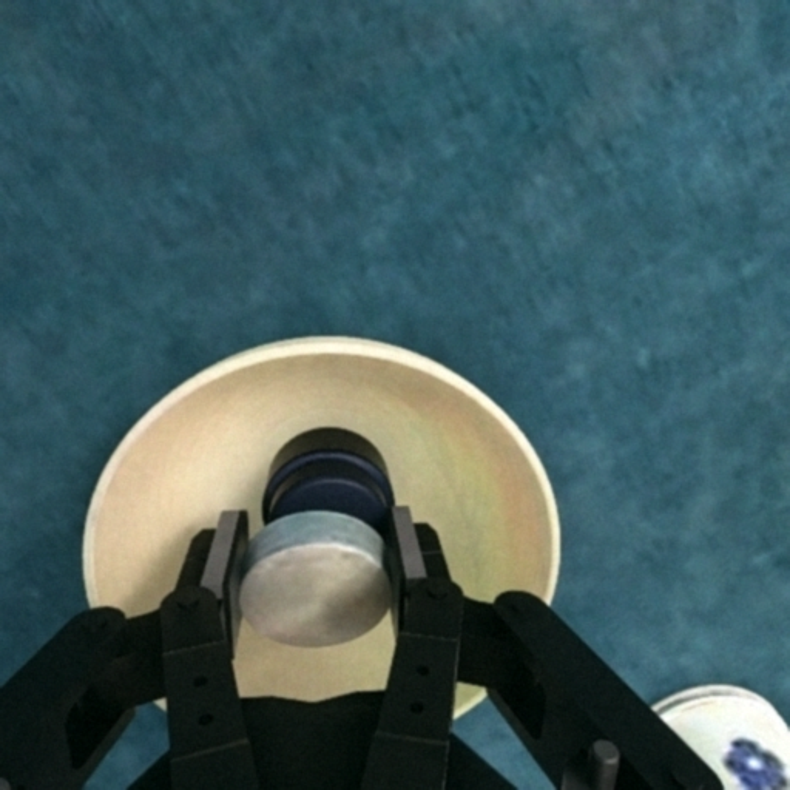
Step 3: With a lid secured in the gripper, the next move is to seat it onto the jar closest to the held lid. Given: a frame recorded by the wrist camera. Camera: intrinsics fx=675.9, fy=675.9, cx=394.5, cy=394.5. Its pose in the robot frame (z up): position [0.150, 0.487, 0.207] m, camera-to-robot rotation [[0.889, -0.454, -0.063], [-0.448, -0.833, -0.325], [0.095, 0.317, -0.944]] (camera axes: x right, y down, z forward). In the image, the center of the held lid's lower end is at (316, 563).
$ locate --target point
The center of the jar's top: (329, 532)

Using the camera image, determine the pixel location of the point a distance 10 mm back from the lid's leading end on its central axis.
(316, 592)

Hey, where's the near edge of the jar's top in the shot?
(329, 477)

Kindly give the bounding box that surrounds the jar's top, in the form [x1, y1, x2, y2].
[268, 478, 389, 583]

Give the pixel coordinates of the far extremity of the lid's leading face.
(316, 612)

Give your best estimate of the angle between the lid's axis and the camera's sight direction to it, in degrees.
47

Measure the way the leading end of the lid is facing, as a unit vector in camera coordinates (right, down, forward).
[-0.09, -0.55, 0.83]

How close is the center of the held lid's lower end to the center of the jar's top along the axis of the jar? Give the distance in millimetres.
7 mm

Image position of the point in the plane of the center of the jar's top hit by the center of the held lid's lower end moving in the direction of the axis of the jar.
(316, 549)

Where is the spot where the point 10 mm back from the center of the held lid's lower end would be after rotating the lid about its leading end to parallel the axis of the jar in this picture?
(316, 585)

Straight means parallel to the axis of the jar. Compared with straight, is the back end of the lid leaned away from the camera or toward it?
Away from the camera

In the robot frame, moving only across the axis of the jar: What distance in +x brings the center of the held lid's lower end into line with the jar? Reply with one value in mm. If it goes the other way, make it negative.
6

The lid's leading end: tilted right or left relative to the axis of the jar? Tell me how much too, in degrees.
1° left

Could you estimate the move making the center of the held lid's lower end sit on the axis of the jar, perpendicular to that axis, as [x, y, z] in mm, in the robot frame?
[5.6, 3.1, 0.0]

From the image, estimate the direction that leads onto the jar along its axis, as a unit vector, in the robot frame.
[0.00, 0.00, -1.00]

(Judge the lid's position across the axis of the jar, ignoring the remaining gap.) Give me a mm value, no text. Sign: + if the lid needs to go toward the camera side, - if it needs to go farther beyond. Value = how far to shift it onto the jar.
5

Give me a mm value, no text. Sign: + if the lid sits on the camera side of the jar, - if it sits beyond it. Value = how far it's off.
-5

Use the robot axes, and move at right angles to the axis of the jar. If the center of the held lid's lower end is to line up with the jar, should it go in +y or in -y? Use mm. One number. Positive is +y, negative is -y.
3

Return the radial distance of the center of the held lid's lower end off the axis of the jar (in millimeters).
6
